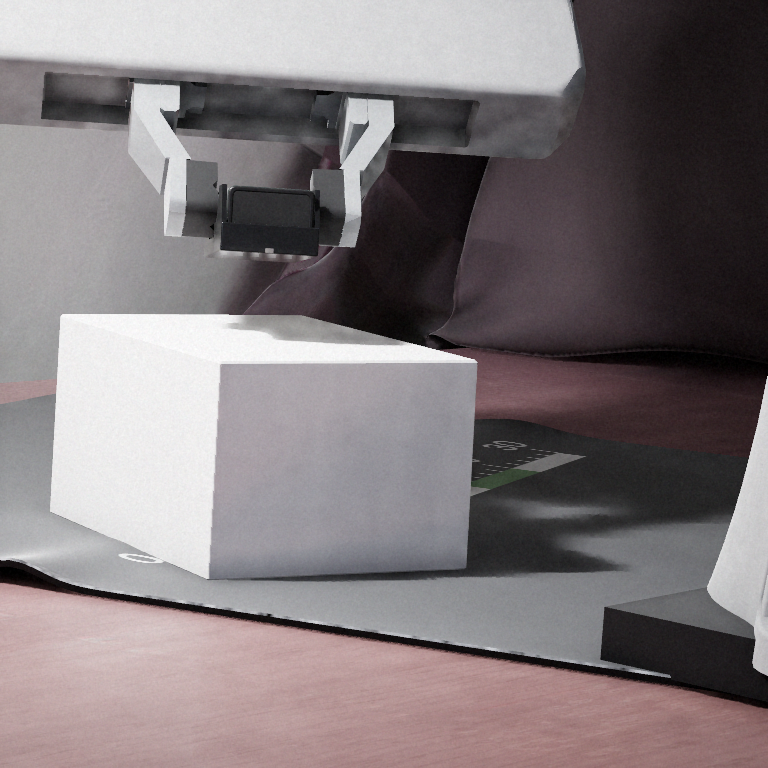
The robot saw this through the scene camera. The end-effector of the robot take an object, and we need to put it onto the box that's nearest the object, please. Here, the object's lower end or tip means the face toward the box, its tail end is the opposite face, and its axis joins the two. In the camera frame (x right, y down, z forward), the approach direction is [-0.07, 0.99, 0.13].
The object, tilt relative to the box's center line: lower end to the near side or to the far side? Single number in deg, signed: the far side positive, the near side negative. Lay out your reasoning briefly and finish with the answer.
If it were straight, the object would be seen about 85° from end-on
It's seen about 92° from end-on
Its tail end leans 92 - 85 = 7° to the far side, so its lower end points to the near side
Answer: -7
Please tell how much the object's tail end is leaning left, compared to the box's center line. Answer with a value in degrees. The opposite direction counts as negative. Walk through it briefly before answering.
Lower end at [259, 256]
20 mm back along its center line: [263, 190]
If it were straight, that would be at [263, 190]
The difference has a component of 0.6 px left
At about 3.33 px/mm, that's 0.6 / 3.33 = 0.2 mm
Its tail end leans asin(0.2 / 20) = 1° that way, so its lower end points right
Answer: 1
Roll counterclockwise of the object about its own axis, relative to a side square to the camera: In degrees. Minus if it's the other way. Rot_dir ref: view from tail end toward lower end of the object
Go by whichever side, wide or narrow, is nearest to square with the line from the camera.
6
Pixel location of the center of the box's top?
[263, 336]
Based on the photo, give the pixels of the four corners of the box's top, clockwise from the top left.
[58, 313], [302, 314], [479, 360], [219, 361]
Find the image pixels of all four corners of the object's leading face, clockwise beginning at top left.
[203, 257], [220, 250], [318, 256], [296, 263]
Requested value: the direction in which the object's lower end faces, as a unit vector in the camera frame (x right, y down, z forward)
[-0.05, 1.00, 0.00]
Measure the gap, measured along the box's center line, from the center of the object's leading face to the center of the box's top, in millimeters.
22.6 mm
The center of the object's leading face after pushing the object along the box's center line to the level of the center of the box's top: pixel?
[254, 331]
